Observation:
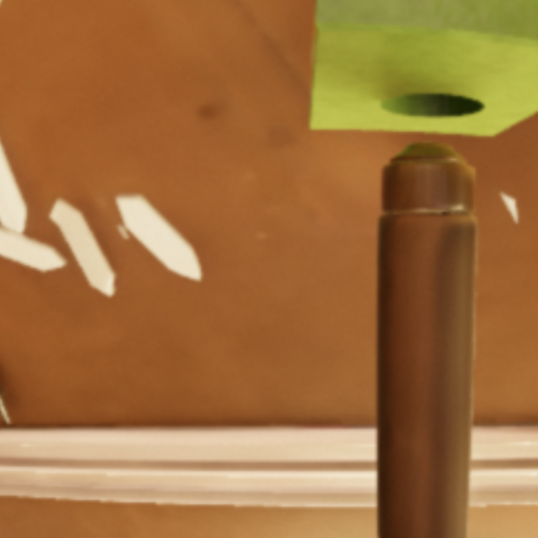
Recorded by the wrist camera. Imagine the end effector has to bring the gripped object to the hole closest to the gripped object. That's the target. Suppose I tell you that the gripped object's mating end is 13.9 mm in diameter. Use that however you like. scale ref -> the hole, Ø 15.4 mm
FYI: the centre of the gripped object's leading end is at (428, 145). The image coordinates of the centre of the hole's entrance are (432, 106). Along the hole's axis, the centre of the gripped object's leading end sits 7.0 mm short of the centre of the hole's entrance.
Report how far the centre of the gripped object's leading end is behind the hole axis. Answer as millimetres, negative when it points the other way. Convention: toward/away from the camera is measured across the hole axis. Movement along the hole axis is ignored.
-4.6
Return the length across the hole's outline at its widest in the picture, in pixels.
104
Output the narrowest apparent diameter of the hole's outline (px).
24
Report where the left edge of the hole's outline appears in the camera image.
(380, 106)
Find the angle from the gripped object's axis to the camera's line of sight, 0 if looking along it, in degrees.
81
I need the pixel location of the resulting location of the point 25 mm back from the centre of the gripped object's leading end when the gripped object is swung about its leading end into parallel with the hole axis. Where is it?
(426, 319)
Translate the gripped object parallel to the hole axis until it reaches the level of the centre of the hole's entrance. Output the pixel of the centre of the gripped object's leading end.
(429, 98)
